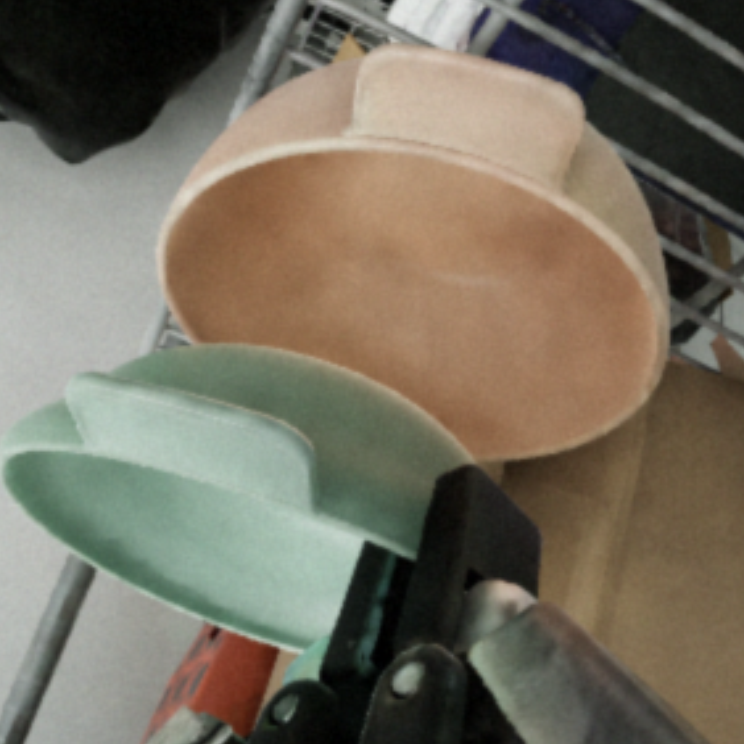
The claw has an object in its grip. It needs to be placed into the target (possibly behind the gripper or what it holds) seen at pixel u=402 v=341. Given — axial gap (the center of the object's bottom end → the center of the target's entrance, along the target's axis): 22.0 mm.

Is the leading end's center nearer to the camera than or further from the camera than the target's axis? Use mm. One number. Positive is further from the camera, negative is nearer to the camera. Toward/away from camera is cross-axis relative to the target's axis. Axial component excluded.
+18.2

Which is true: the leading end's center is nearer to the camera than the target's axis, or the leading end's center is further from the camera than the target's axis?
further

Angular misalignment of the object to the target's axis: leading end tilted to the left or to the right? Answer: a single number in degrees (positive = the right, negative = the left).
+1
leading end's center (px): (304,439)
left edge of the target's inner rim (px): (164,271)
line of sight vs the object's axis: 66°
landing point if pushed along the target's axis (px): (329,362)
